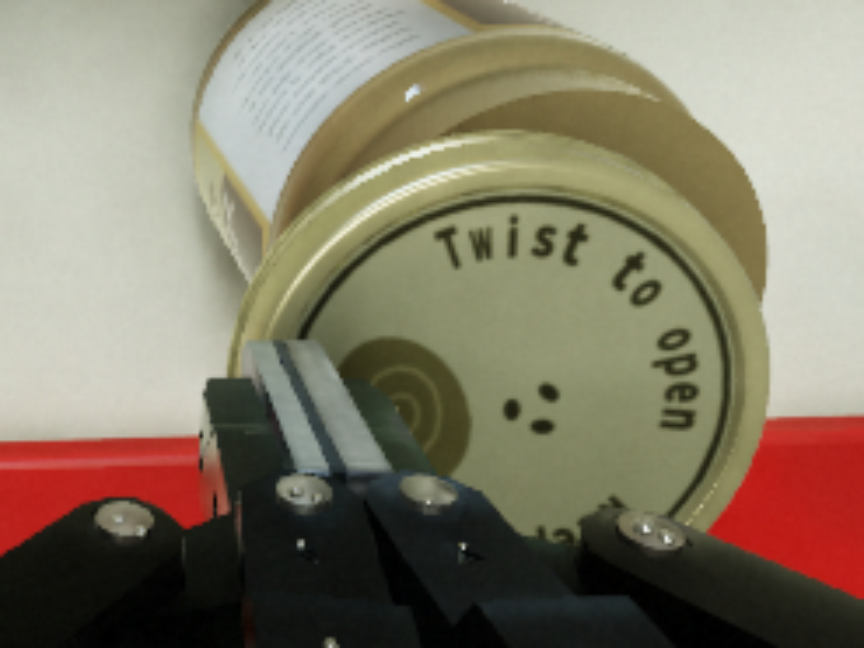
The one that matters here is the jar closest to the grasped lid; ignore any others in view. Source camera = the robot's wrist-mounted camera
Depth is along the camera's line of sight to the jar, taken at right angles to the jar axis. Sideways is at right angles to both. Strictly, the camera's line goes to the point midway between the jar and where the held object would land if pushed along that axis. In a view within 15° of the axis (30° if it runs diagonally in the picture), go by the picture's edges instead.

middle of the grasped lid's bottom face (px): (481, 375)
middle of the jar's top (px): (548, 301)
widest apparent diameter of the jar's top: 462 px
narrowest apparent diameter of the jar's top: 378 px
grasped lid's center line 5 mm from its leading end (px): (494, 392)
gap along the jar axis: 8.0 mm
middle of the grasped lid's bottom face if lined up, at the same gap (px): (577, 327)
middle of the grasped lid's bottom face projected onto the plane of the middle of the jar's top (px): (457, 347)
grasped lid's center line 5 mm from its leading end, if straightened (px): (497, 394)
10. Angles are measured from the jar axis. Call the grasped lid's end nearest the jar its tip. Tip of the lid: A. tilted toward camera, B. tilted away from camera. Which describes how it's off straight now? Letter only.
B
